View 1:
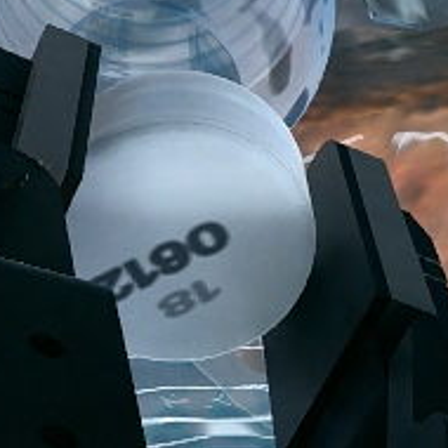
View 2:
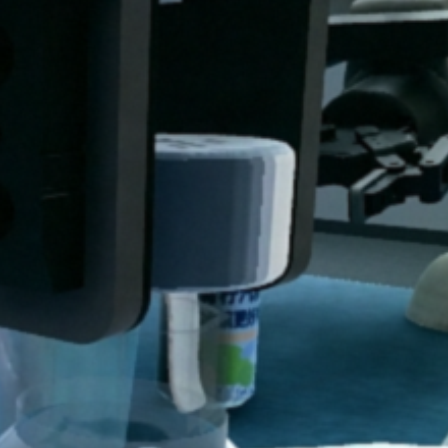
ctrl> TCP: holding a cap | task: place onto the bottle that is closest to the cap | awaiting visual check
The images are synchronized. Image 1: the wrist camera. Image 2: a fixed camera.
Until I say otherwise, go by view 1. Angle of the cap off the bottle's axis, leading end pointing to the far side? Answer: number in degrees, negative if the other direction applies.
0
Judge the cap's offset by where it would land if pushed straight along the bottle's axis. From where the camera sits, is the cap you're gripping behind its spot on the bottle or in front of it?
Behind
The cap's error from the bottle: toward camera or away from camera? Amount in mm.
Away from camera, 3.0 mm.
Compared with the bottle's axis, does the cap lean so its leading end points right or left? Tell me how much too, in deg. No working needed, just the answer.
0°
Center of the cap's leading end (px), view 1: [175, 182]
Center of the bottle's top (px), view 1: [142, 143]
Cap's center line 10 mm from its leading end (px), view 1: [176, 224]
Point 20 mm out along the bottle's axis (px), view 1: [140, 225]
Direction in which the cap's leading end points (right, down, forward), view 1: [0.01, -0.41, 0.91]
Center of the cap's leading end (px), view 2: [155, 270]
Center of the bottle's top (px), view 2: [123, 310]
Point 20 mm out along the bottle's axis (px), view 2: [130, 147]
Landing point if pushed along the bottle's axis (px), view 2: [153, 306]
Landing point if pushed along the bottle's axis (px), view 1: [175, 165]
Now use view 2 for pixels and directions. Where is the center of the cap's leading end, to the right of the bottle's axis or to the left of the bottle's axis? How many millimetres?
3.6 mm right
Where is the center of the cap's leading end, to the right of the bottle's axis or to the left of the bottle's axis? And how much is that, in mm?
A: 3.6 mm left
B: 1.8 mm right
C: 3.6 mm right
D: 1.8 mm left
C
